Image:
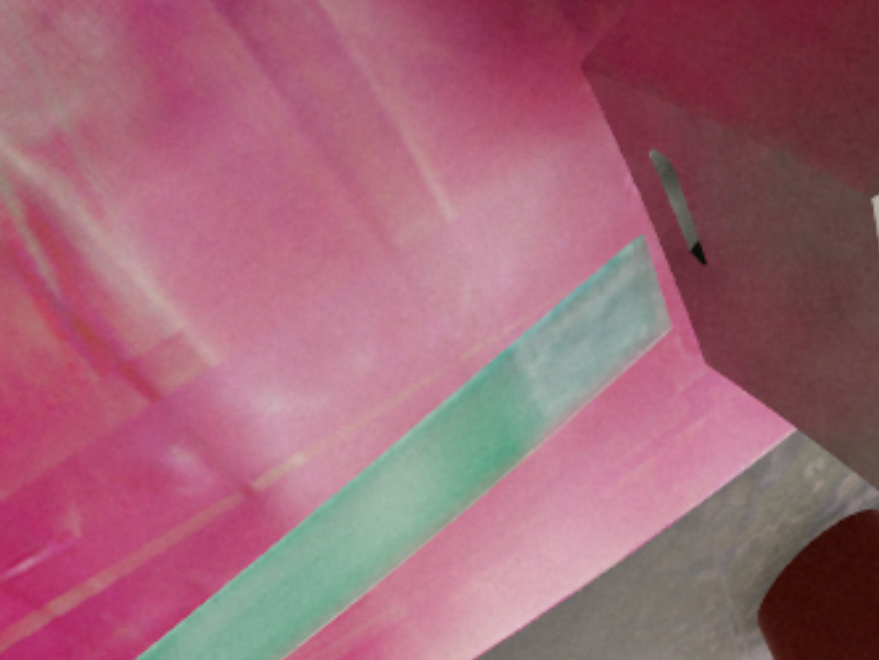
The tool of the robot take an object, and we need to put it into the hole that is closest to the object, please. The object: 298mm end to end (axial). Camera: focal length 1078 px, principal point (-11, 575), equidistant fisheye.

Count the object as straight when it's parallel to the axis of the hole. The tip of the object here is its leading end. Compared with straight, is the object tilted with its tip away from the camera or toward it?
It's tilted with its tip away from the camera.
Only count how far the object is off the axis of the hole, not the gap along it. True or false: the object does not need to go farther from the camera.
True
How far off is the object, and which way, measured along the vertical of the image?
3.1 mm toward the bottom
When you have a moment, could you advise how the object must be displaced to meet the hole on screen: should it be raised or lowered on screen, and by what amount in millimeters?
Raised, 3.1 mm
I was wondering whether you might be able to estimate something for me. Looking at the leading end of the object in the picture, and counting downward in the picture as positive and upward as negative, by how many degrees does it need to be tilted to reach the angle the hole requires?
-4°
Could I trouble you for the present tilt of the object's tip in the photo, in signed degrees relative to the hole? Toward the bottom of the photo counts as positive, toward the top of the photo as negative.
+4°
